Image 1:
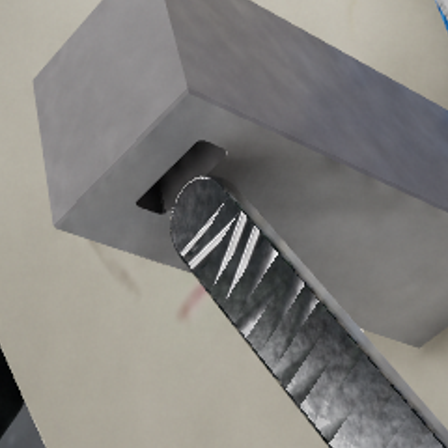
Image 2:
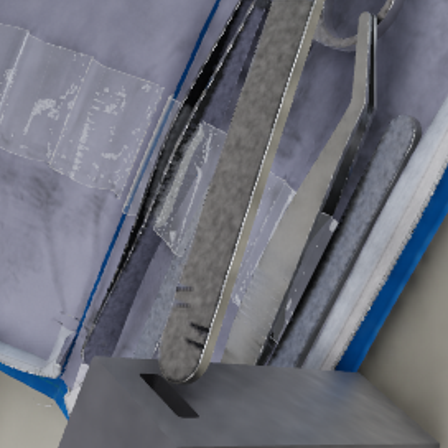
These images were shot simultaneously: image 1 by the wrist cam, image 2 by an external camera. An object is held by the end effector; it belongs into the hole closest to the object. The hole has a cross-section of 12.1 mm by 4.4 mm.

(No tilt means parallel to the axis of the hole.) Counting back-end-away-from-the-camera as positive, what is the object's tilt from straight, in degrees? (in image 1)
-6.7 degrees
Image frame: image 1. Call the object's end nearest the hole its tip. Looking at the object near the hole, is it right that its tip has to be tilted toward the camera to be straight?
Yes
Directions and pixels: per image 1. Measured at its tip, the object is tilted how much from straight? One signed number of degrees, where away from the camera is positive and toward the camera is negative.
+6.7°
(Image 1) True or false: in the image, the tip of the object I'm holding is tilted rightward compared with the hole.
False
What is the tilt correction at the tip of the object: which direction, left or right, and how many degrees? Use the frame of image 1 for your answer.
Right, 18.7°
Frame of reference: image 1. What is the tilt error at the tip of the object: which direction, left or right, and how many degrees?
Left, 18.7°
